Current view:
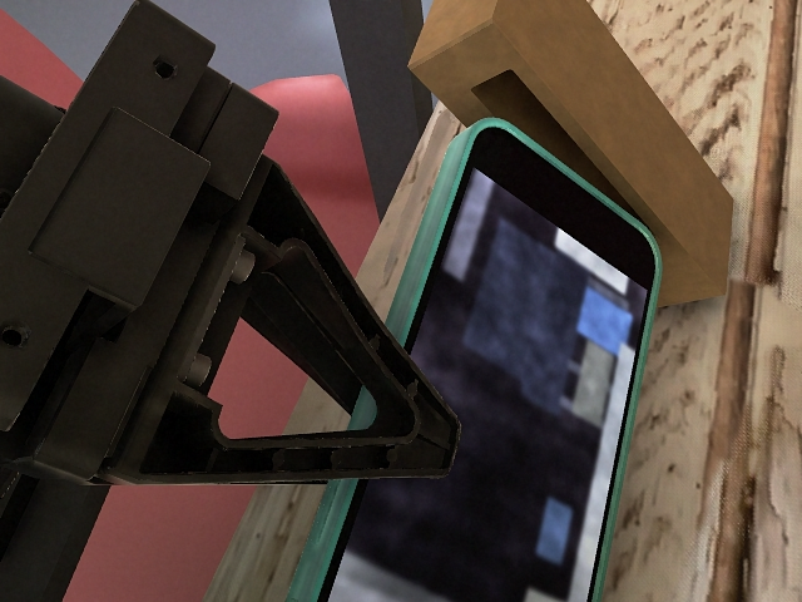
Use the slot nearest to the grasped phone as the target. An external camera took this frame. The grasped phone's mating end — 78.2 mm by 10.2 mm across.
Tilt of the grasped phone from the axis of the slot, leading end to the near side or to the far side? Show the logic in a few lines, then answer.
If it were straight, the grasped phone would be seen about 50° from end-on
It's seen about 53° from end-on
Its tail end leans 53 - 50 = 3° to the far side, so its leading end points to the near side
Answer: Near side
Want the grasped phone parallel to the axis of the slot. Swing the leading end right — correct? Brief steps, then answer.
Leading end at [569, 181]
50 mm back along its center line: [530, 328]
If it were straight, that would be at [537, 324]
The difference has a component of 6.3 px left
At about 3.8 px/mm, that's 6.3 / 3.8 = 1.7 mm
Its tail end leans asin(1.7 / 50) = 2° that way, so its leading end points right
Answer: No
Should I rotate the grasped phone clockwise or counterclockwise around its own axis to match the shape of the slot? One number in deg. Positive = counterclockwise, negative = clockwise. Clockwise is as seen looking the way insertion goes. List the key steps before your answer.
Across its leading end, its midline runs from [488, 120] to [641, 235]
Matched to the slot, that would run from [503, 112] to [625, 240]
So it's rolled about 11° counterclockwise
Answer: -11
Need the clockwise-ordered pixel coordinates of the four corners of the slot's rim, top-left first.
[468, 89], [511, 68], [664, 244], [622, 254]
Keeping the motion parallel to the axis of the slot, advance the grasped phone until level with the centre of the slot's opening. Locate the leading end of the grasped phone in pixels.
[571, 171]
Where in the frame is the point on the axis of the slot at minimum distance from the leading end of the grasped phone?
[571, 182]
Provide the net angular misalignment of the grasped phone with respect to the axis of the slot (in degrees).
4°
